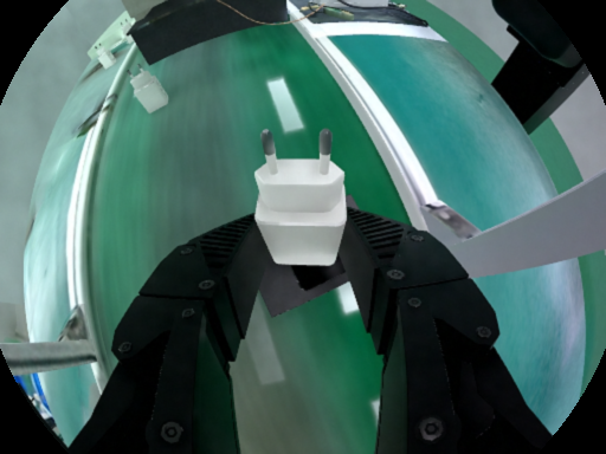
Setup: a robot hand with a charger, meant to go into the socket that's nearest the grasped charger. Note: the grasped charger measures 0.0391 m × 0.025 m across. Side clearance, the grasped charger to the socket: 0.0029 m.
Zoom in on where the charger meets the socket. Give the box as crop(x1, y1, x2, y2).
crop(160, 90, 440, 370)
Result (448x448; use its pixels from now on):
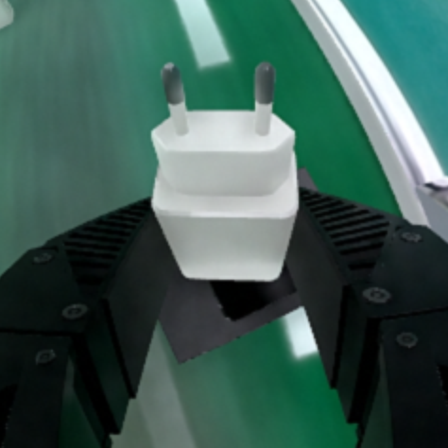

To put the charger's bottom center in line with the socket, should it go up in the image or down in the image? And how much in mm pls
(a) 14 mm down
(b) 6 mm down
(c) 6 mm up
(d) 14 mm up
b

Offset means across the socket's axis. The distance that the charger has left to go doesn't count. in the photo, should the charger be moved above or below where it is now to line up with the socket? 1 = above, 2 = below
2

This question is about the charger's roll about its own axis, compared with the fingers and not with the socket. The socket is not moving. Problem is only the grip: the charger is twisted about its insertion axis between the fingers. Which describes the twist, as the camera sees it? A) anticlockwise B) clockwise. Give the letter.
B

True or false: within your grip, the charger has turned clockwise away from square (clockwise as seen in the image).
True

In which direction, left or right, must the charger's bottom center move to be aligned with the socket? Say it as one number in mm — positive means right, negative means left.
+12

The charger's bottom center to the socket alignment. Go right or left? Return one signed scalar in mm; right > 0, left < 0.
+12

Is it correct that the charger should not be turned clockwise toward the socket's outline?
Yes

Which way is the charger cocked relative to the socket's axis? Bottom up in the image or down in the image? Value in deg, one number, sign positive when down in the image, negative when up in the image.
+12

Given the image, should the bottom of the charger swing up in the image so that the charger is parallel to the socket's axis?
yes

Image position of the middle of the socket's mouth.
(258, 271)

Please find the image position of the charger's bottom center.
(231, 251)

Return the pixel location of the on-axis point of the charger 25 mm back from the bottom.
(229, 221)

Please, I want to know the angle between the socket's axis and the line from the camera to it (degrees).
8°

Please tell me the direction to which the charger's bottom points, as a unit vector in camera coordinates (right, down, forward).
[0.04, 0.47, 0.88]

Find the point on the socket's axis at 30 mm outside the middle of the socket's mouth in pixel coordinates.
(263, 260)

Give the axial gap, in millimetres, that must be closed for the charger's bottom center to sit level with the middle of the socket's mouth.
Can't tell exactly from nearly end-on: about 3 to 20 mm. A side view would help.

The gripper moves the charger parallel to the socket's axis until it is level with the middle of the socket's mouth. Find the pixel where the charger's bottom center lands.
(232, 258)

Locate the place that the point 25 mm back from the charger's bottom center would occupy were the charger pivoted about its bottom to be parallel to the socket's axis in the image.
(230, 237)
